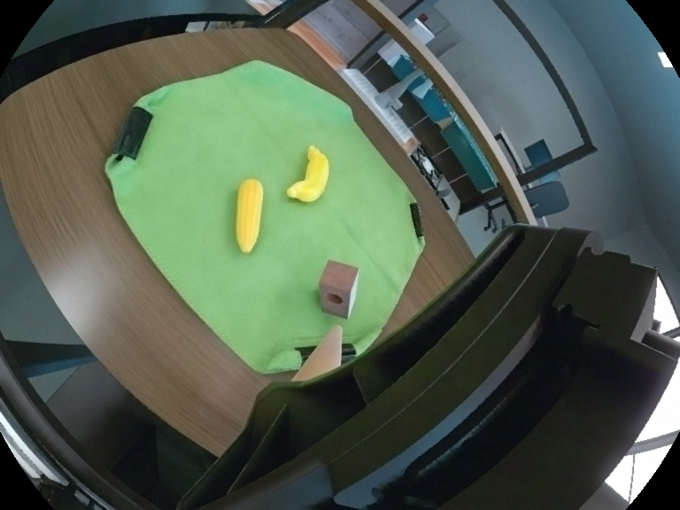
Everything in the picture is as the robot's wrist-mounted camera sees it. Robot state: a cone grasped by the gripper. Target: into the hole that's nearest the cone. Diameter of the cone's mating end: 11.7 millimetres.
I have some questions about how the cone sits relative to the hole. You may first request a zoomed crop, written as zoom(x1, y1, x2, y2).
zoom(290, 260, 430, 400)
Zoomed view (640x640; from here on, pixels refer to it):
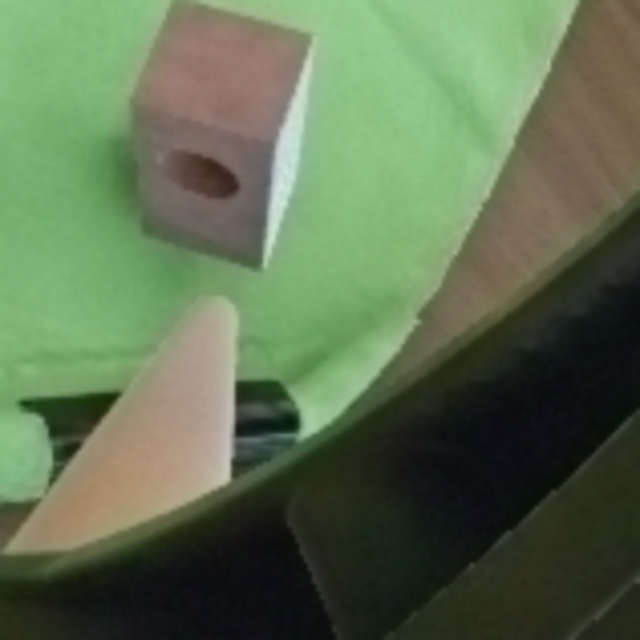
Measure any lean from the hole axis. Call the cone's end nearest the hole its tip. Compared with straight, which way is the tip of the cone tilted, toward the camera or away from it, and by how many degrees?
Away from the camera, 17°
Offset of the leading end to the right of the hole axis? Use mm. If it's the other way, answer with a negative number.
9
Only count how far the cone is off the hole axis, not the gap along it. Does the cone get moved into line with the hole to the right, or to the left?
left
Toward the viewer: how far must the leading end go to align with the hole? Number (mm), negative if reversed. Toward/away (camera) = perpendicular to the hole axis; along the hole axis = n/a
-10
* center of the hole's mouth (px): [199, 174]
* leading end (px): [218, 300]
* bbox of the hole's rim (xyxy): [158, 150, 240, 197]
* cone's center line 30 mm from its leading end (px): [147, 491]
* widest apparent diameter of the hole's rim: 85 px
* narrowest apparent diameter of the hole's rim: 38 px
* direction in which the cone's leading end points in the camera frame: [0.27, -0.55, 0.79]
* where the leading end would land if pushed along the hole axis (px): [267, 164]
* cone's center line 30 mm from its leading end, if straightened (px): [140, 514]
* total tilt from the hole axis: 17°
